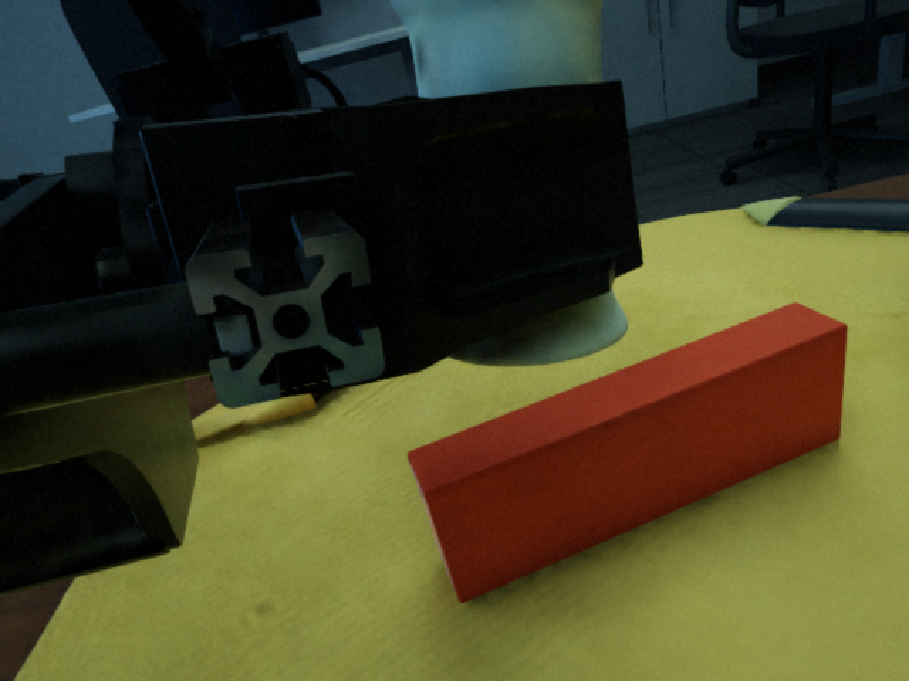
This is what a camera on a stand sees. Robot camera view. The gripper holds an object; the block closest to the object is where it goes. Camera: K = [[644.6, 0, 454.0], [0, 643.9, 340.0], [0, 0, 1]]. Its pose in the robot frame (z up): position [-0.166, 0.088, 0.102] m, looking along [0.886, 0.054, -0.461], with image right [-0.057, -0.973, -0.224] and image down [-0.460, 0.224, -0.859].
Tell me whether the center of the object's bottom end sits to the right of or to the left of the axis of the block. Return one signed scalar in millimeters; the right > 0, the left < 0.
-15.4
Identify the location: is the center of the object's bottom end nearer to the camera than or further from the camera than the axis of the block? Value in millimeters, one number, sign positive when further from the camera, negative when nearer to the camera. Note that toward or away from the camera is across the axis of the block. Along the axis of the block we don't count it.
-16.6
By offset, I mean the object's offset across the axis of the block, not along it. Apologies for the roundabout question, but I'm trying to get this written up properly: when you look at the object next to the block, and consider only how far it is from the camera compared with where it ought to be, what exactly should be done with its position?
Move it farther from the camera
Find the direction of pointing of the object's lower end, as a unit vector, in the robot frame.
[-0.16, 0.12, -0.98]
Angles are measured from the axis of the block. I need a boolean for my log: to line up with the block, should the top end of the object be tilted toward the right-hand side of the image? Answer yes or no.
no
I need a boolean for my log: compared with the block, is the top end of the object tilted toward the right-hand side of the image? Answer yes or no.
yes
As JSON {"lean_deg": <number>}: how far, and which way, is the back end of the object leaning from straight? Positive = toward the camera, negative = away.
{"lean_deg": -10.1}
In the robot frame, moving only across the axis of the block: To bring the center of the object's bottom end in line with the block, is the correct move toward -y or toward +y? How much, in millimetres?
17.8 mm -y
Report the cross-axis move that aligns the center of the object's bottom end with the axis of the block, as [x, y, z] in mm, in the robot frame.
[14.0, -17.8, 0.0]
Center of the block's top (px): [630, 386]
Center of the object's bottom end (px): [528, 333]
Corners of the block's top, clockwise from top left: [404, 450], [795, 300], [850, 324], [423, 494]
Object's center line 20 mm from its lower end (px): [517, 203]
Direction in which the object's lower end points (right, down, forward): [0.11, 0.94, 0.32]
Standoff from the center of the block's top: 23.6 mm
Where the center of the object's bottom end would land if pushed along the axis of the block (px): [551, 452]
